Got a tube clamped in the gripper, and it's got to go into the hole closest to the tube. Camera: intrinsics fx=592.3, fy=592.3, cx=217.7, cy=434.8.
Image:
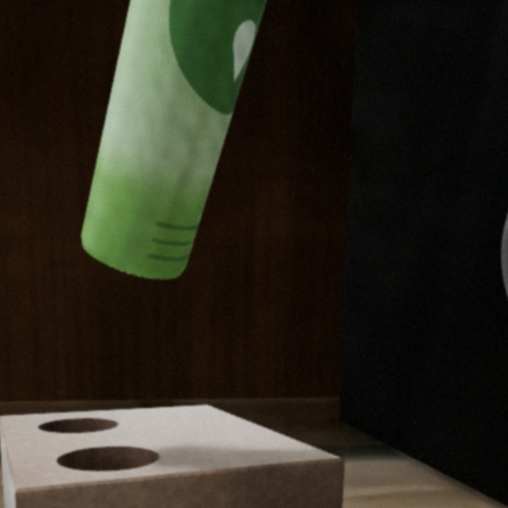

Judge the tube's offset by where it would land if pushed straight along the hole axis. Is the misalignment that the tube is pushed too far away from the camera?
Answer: No
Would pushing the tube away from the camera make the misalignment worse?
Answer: No
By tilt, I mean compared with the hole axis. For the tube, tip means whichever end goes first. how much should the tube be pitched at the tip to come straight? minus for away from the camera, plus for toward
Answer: +23°
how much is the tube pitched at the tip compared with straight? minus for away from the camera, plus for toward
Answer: -23°
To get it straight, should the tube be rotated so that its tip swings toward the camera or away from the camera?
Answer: Toward the camera
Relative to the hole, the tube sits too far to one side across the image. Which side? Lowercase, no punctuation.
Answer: right
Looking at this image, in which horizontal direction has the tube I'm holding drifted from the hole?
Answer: To the right.
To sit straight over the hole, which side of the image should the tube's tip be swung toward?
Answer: Right
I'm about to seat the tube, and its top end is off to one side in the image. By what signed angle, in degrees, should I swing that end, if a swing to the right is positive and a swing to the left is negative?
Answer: -14°
